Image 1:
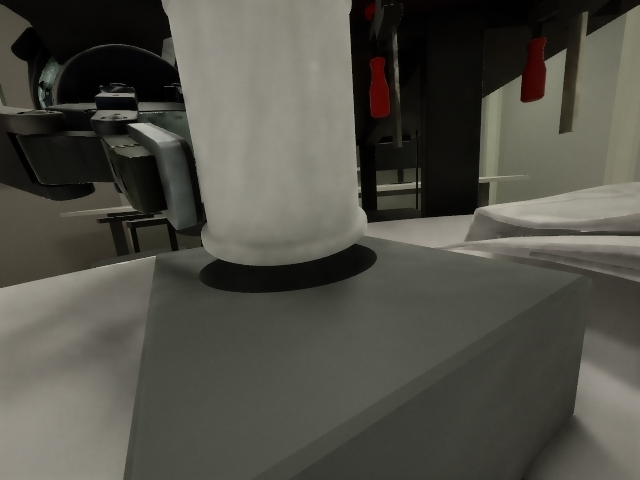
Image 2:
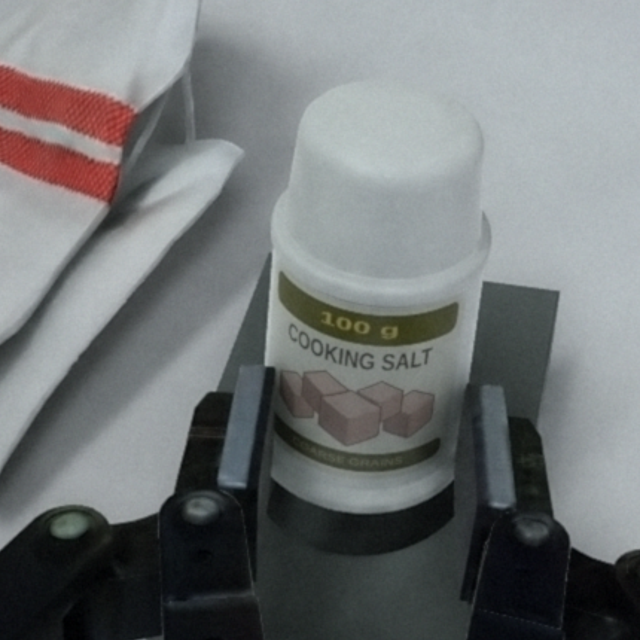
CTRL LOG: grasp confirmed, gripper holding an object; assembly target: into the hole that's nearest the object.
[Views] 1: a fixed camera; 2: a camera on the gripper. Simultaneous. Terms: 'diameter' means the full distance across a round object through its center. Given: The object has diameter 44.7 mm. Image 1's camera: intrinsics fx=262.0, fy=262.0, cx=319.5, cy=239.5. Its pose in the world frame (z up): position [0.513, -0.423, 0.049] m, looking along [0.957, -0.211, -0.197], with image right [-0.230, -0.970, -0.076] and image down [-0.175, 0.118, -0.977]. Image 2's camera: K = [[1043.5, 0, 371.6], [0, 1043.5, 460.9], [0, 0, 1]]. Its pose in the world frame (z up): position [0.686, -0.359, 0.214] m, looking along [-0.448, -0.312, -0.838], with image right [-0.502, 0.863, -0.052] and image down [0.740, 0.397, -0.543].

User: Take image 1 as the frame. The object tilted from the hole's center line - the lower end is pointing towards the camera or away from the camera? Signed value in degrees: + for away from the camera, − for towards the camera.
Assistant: +13

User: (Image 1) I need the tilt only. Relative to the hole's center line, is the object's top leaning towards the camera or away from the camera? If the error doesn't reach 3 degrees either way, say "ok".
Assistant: Towards

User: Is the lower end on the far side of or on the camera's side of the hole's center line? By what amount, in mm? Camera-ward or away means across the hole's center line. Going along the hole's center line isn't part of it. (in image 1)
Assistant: 0.5 mm to the far side
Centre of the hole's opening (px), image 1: (290, 258)
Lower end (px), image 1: (287, 229)
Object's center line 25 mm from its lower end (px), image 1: (276, 134)
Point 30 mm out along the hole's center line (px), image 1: (279, 150)
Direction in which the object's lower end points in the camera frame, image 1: [0.05, 0.91, 0.41]
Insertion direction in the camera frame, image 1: [0.08, 0.98, 0.20]
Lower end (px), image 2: (360, 432)
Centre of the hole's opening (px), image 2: (363, 453)
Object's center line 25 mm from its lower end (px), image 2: (370, 338)
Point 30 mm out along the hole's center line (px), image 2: (354, 365)
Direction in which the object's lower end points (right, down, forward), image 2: [-0.08, 0.68, 0.73]
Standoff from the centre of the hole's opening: 8.6 mm
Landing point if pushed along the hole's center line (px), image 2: (362, 455)
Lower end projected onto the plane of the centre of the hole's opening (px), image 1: (290, 258)
